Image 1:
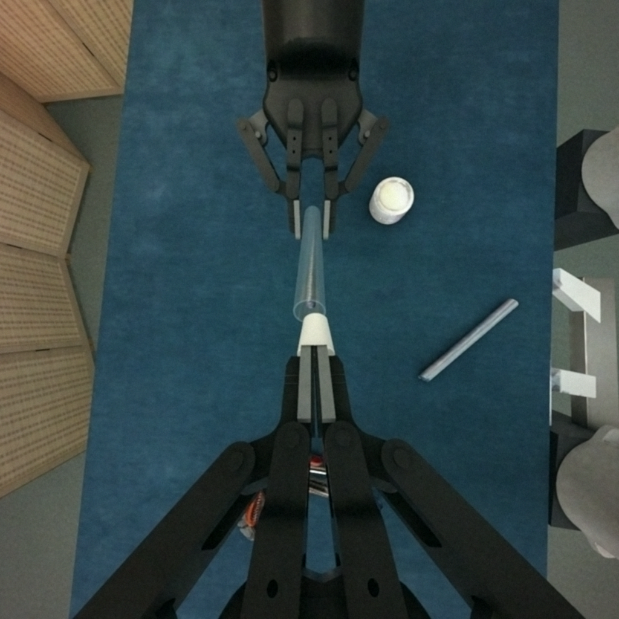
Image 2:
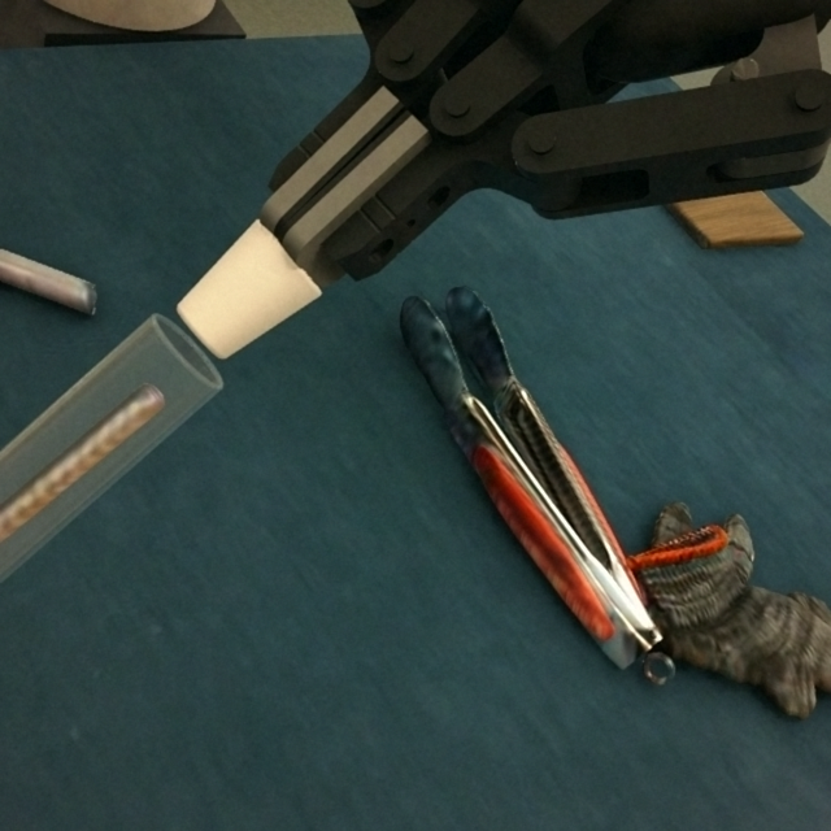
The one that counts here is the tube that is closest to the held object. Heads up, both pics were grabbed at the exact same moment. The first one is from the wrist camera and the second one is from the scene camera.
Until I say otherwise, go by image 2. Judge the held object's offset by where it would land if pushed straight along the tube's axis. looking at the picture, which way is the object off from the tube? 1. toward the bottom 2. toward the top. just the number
2
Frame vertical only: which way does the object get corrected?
Toward the bottom
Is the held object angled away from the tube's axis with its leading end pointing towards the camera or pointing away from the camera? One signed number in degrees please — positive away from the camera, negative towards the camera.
-4
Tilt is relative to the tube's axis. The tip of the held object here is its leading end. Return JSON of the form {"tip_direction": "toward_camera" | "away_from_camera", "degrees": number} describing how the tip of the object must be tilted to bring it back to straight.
{"tip_direction": "away_from_camera", "degrees": 4}
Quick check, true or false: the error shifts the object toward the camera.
False
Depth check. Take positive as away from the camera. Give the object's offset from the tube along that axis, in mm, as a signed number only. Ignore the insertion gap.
+6
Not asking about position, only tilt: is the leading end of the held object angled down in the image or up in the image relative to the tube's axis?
up
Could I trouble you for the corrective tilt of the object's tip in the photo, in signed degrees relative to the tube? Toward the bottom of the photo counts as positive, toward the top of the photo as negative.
+2°
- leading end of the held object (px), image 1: (315, 320)
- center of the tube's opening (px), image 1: (309, 312)
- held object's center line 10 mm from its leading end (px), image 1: (315, 332)
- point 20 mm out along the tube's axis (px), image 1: (308, 336)
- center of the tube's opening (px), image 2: (189, 350)
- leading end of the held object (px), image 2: (199, 333)
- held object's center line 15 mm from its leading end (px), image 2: (252, 289)
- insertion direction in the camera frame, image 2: [-0.75, 0.66, 0.07]
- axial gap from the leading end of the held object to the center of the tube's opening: 3 mm
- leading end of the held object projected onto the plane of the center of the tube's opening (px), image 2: (189, 343)
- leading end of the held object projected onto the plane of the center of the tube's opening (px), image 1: (315, 317)
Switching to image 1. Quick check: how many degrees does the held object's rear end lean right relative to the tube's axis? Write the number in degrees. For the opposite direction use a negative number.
0
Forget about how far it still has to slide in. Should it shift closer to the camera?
Yes
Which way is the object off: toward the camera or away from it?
Away from the camera, 4 mm.
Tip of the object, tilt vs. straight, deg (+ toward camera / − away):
4°
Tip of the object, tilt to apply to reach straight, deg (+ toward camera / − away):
-4°
